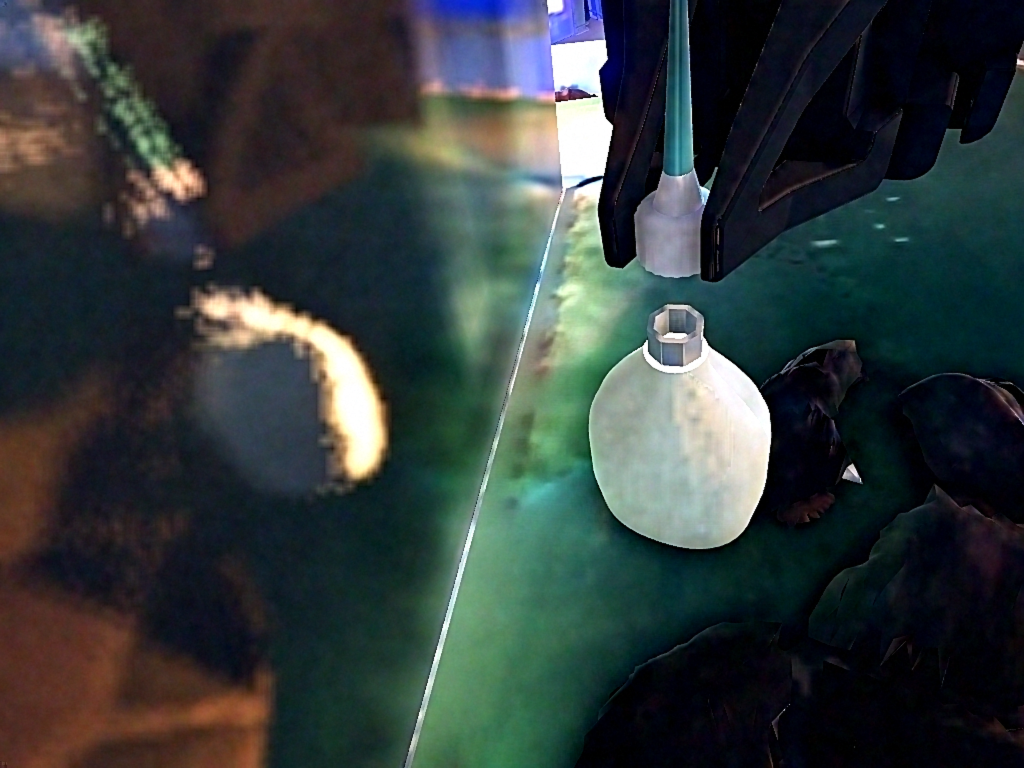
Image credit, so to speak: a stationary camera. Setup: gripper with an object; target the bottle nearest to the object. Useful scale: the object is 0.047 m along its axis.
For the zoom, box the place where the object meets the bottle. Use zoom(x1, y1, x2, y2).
zoom(530, 20, 900, 390)
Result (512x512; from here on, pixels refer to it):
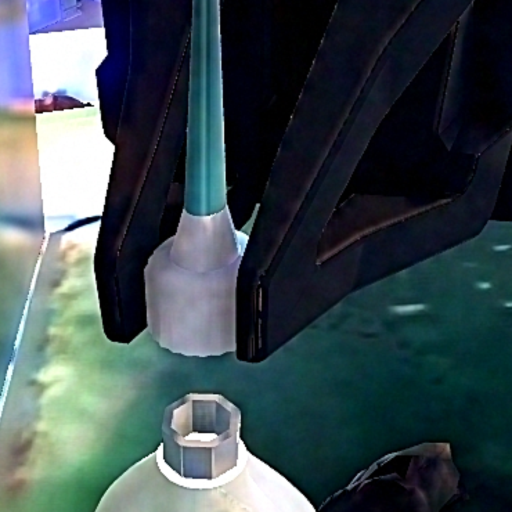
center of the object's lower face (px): [204, 320]
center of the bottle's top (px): [200, 419]
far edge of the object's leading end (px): [204, 285]
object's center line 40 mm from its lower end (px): [206, 25]
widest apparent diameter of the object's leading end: 118 px
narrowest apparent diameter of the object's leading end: 73 px
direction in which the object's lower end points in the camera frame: [0.20, 0.63, 0.75]
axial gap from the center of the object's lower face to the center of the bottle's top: 0.0174 m
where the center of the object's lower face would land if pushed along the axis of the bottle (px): [205, 407]
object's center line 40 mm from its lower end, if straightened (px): [203, 25]

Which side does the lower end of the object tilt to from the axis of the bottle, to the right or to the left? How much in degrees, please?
0 deg

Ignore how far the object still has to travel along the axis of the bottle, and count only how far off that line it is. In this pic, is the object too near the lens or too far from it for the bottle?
Too far

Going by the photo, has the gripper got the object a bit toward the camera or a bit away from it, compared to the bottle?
A bit away from the camera, 2.6 mm.

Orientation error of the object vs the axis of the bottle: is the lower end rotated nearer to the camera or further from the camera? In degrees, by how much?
0 deg
